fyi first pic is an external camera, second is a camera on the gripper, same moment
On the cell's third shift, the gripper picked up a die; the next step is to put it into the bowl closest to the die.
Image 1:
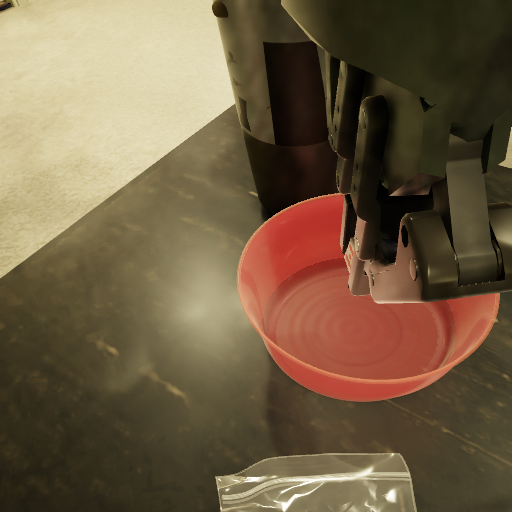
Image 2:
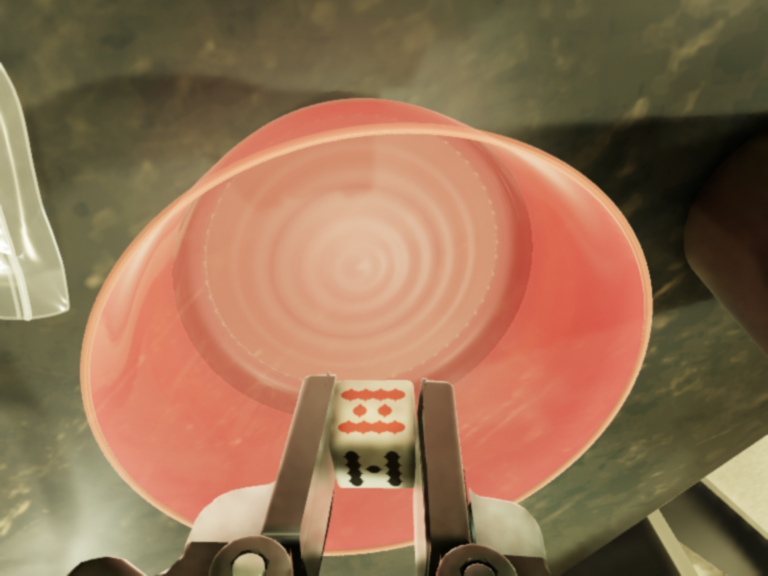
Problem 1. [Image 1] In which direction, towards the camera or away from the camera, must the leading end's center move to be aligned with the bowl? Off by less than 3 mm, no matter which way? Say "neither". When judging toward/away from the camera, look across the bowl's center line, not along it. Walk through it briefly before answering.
Image 1: leading end at [364, 268], bowl at [362, 270]
Image 2: leading end at [376, 401], bowl at [382, 391]
Let g be the gap along the axis, d the offset away from image 1's camera, and s the offset to the right in image 1
s ≈ 0.5 mm
In image 1 it looks 0.8 mm out along the axis: 0.69 g + 0.72 d = 0.8
In image 2 it looks -1.7 mm across the axis (right is positive): 0.87 d - 0.49 s = -1.7
Solving: g = 2.9 mm, d = -1.7 mm
So: neither

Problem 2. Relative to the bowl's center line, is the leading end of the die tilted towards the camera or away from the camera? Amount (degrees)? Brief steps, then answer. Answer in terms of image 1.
Leading end at [364, 268]
10 mm back along its center line: [369, 256]
If it were straight, that would be at [365, 253]
The difference has a component of 2.3 px towards the camera
At about 1.57 px/mm, that's 2.3 / 1.57 = 1.5 mm
Its tail end leans asin(1.5 / 10) = 9° that way, so its leading end points away from the camera
So: away, 9°

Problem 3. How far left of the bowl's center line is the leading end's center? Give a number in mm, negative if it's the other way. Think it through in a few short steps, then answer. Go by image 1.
Leading end at [364, 268], bowl at [362, 270]
Gap along the axis ≈ 3.0 mm
Pushed straight in, it lands at [363, 273]
Its miss has a component of 1.0 px right
Scale that way ≈ 2.18 px/mm
Offset = 1.0 / 2.18 = 0.5 mm
So: -0.5

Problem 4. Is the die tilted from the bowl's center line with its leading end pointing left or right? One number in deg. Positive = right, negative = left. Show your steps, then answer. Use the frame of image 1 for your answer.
Leading end at [364, 268]
10 mm back along its center line: [369, 256]
If it were straight, that would be at [365, 253]
The difference has a component of 4.5 px right
At about 2.29 px/mm, that's 4.5 / 2.29 = 2.0 mm
Its tail end leans asin(2.0 / 10) = 12° that way, so its leading end points left
So: -12

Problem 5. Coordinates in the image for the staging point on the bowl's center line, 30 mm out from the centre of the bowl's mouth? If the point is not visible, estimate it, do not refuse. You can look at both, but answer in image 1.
[367, 222]

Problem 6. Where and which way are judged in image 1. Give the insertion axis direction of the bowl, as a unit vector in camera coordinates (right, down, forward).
[0.08, 0.71, 0.70]

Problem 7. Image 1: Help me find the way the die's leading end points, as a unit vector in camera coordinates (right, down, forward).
[-0.08, 0.56, 0.82]

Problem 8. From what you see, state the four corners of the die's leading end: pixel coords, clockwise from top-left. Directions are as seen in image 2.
[334, 378], [413, 377], [416, 423], [342, 423]

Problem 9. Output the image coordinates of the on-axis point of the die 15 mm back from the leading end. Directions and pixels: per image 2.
[373, 465]

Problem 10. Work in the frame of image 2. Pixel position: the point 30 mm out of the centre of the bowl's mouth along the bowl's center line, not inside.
[410, 511]

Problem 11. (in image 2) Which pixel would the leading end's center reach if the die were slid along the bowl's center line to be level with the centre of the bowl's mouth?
[374, 391]

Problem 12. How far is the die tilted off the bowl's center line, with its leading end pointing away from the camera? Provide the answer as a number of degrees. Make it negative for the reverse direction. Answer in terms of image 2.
-6

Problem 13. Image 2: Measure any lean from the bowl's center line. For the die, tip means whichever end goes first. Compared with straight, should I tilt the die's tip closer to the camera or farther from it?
Farther from the camera.
